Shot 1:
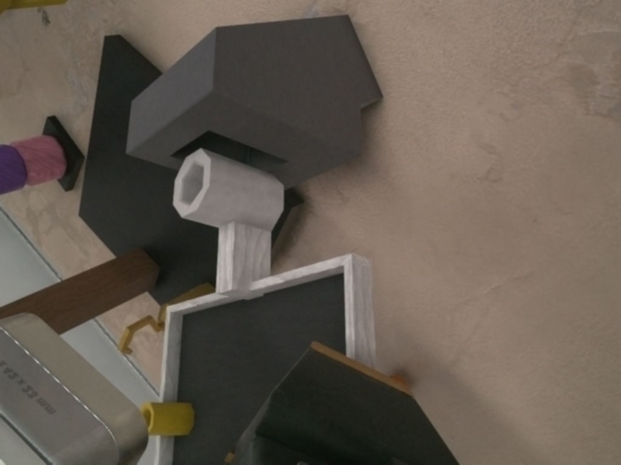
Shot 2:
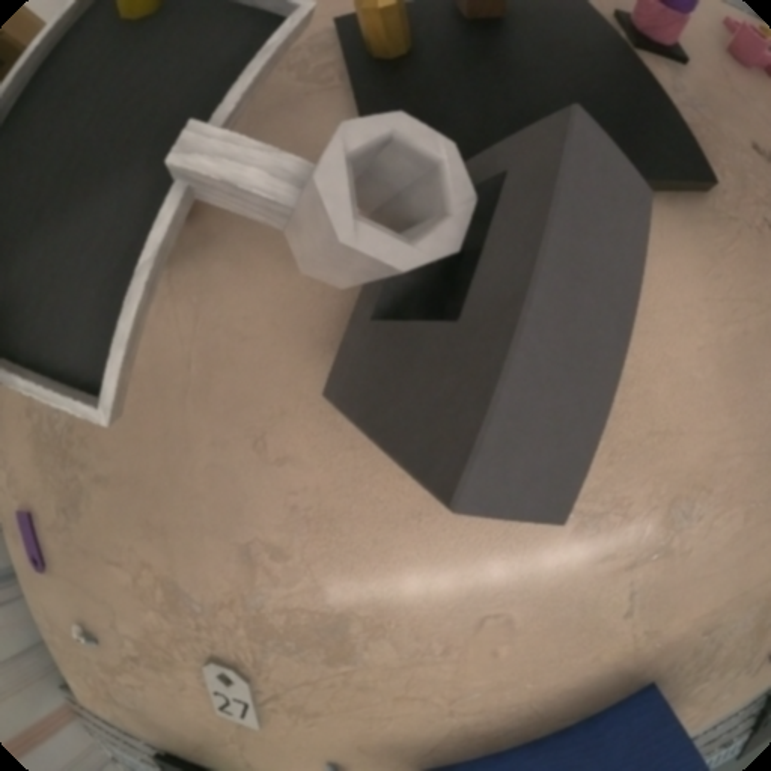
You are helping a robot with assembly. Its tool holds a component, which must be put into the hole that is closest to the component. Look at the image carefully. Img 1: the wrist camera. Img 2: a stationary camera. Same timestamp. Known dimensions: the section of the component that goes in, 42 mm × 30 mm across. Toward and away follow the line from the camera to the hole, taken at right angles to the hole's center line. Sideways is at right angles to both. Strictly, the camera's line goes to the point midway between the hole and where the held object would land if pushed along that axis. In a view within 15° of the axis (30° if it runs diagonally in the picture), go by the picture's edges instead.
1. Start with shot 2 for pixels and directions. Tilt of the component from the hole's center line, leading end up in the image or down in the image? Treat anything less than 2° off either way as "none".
none

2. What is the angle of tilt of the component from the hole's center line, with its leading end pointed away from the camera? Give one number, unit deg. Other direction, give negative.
0

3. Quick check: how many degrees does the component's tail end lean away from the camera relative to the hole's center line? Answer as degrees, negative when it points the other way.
0

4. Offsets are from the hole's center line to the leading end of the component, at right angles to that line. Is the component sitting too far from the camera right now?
Yes

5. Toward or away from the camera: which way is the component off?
Away from the camera
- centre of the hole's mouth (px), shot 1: [229, 158]
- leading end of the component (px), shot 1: [230, 166]
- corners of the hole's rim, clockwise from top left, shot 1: [169, 155], [208, 130], [288, 161], [247, 182]
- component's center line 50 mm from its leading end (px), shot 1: [226, 266]
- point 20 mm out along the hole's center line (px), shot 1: [228, 197]
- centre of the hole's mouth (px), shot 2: [427, 255]
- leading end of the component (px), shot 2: [420, 241]
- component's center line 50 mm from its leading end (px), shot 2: [224, 155]
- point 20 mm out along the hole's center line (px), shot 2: [350, 216]
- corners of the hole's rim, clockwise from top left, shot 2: [409, 219], [508, 169], [457, 321], [369, 320]
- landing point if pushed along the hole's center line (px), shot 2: [425, 245]
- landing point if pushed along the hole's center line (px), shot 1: [231, 163]

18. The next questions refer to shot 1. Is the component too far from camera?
Yes

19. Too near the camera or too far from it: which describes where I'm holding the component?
Too far from it.

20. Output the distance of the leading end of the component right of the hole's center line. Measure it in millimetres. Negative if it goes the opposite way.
+0.7

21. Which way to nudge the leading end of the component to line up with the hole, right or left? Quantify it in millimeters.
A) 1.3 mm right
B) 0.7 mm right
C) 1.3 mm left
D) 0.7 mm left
D
